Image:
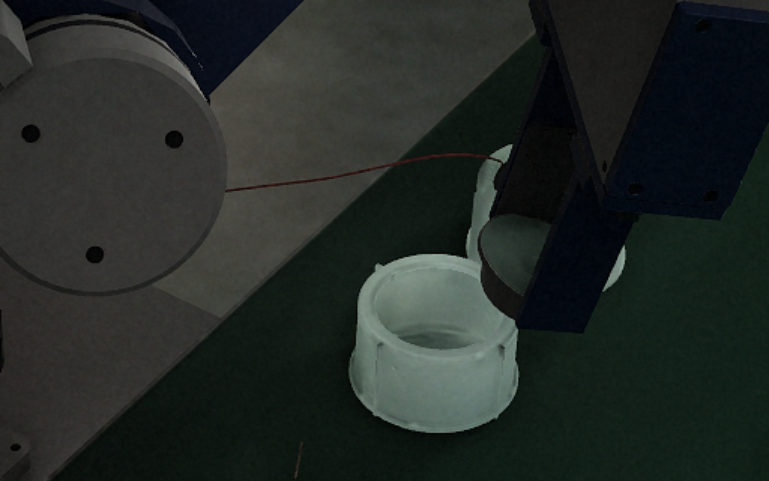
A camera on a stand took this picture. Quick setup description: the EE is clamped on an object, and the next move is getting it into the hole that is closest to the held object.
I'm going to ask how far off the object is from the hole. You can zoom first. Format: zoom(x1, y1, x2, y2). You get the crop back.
zoom(289, 1, 769, 481)
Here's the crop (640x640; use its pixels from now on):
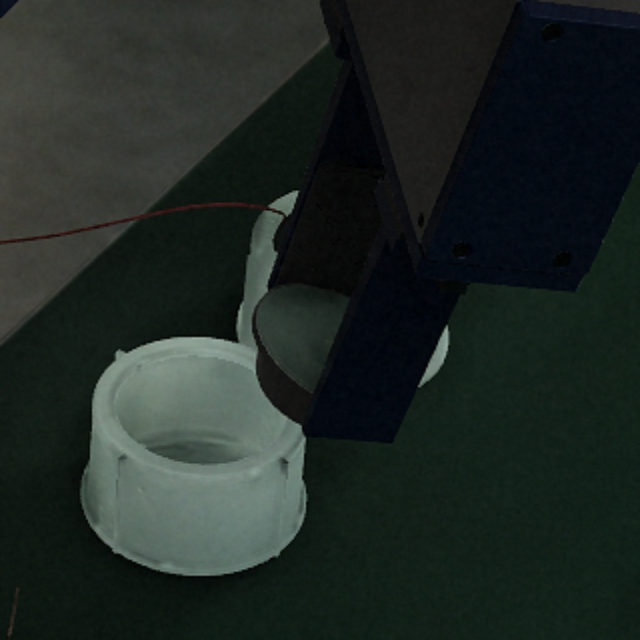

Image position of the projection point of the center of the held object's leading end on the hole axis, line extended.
(201, 391)

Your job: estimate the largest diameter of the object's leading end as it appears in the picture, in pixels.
115 px

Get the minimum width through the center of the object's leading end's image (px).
67 px

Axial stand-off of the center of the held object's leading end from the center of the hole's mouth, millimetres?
5.2 mm

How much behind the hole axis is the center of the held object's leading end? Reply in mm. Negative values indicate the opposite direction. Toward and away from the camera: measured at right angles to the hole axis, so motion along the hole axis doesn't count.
+3.3

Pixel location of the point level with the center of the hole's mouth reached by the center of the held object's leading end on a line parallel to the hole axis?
(304, 407)

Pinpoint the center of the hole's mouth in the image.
(200, 405)

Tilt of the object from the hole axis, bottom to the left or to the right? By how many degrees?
left, 21°

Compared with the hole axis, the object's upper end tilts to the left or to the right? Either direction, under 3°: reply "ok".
right

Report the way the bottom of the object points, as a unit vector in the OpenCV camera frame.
[-0.40, 0.70, 0.59]

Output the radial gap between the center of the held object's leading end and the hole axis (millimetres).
30.3 mm
